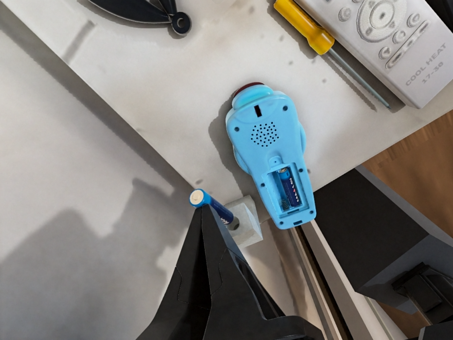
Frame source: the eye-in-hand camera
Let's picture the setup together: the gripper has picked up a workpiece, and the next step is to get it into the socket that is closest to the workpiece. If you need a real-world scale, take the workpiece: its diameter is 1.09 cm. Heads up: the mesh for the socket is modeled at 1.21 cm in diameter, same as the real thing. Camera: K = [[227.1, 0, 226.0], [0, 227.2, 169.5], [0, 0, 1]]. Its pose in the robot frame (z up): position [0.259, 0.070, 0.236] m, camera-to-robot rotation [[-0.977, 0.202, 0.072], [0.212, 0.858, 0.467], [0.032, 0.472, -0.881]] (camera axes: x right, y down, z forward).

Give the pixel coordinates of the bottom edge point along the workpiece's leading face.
[227, 225]
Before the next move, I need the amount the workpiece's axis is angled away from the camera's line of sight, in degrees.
27
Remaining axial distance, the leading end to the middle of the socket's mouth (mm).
23 mm
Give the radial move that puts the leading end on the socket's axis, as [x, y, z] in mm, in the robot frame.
[2.4, -1.1, -2.6]
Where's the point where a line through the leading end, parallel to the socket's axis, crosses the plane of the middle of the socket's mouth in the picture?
[235, 225]
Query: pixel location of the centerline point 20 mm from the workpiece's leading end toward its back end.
[215, 210]
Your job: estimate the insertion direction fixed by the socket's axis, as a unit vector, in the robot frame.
[-0.15, 0.85, -0.51]
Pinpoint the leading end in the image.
[227, 217]
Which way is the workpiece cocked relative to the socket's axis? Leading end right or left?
right
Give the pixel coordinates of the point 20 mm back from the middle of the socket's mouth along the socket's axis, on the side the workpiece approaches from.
[224, 216]
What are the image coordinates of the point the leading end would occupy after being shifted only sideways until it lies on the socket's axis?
[223, 215]
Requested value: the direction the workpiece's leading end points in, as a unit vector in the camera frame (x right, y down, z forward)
[0.38, 0.43, 0.81]
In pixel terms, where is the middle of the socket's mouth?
[232, 223]
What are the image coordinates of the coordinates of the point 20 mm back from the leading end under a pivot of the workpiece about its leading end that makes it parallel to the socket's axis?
[217, 209]
